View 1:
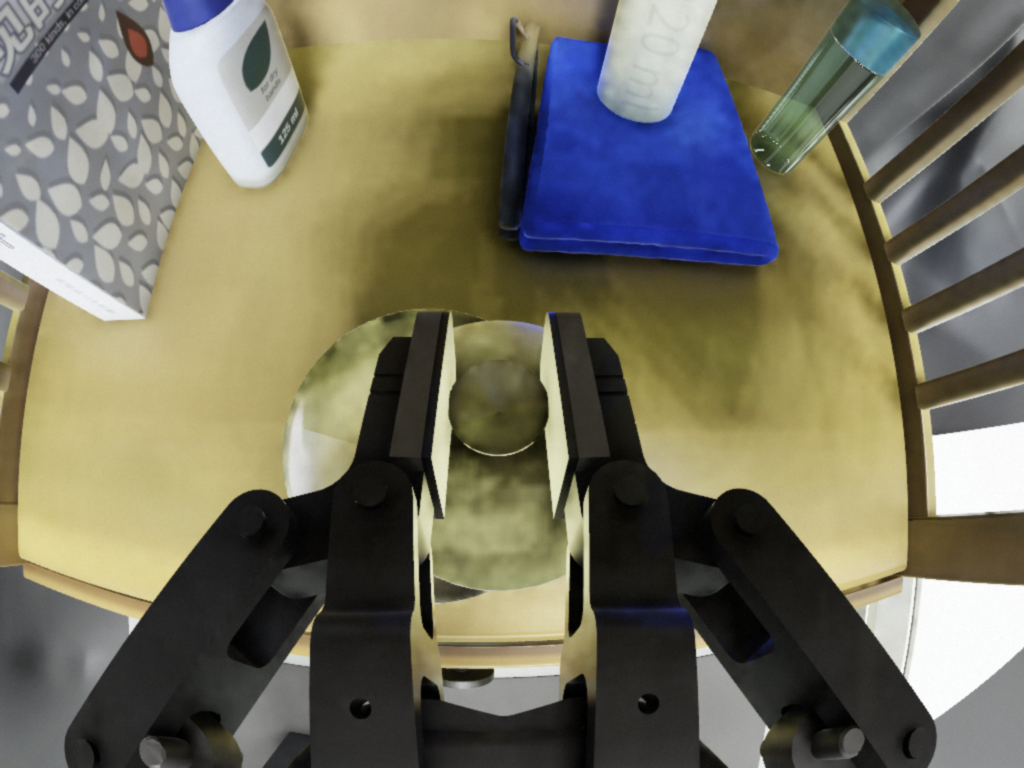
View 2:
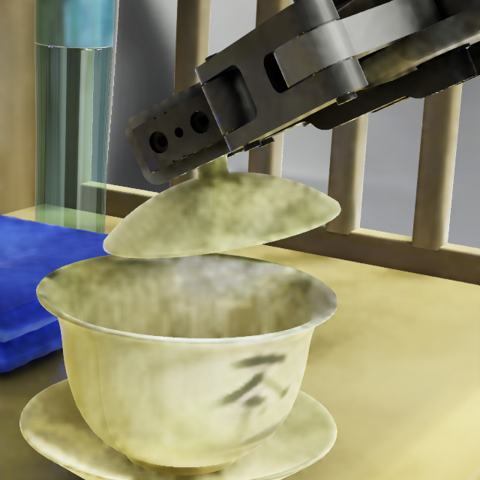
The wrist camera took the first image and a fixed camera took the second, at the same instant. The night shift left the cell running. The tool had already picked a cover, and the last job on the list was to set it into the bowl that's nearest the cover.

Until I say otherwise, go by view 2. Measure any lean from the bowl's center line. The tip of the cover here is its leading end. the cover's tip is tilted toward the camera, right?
yes

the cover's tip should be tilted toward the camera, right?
no

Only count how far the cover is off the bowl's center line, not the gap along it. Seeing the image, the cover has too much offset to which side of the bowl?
The right

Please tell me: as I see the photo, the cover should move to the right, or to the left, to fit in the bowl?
To the left

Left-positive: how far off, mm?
-9.8 mm

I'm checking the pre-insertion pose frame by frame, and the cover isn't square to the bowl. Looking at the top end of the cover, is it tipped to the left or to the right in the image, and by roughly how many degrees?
To the left, about 12°

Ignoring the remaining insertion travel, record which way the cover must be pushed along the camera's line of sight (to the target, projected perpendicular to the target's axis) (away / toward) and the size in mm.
Toward, 19.2 mm

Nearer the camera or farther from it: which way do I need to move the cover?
Nearer the camera.

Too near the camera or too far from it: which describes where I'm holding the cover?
Too far from it.
